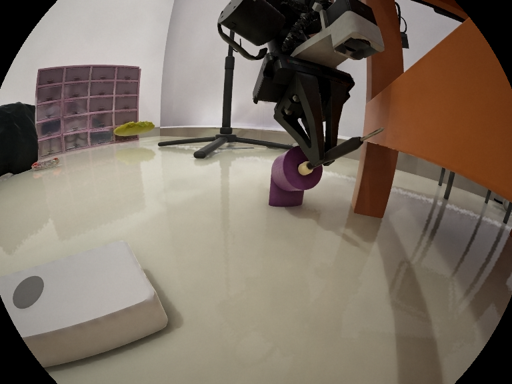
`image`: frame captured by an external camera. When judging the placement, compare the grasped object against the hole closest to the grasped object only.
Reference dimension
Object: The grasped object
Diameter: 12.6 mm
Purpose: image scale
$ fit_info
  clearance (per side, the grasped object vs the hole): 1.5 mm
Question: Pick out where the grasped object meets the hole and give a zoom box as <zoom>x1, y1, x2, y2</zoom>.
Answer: <zoom>260, 100, 360, 200</zoom>
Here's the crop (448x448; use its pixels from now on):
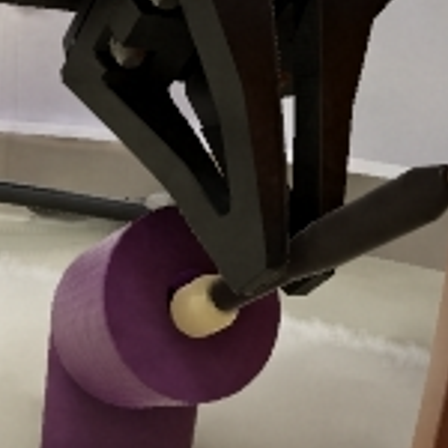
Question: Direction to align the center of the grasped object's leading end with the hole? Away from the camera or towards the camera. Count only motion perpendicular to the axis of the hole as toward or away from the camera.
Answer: away
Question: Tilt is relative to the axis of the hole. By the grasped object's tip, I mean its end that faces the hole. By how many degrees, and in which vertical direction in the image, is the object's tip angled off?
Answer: 5° down
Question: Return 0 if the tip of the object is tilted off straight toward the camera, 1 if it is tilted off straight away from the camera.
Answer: 0
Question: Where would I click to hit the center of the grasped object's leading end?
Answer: (192, 312)
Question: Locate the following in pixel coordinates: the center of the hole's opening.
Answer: (196, 301)
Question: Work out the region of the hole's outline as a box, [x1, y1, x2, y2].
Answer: [166, 269, 225, 334]
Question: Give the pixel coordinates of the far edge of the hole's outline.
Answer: (223, 293)
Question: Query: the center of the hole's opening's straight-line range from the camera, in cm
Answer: 20.7 cm
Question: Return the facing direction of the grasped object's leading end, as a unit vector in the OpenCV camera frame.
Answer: [-0.24, 0.13, 0.96]
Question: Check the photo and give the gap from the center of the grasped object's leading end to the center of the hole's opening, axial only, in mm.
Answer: 0.5
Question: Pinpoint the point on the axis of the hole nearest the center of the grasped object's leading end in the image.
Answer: (197, 301)
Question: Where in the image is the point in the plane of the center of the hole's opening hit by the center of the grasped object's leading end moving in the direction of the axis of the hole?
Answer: (191, 312)
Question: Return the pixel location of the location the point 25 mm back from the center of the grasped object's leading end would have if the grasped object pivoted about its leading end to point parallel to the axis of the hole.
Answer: (243, 297)
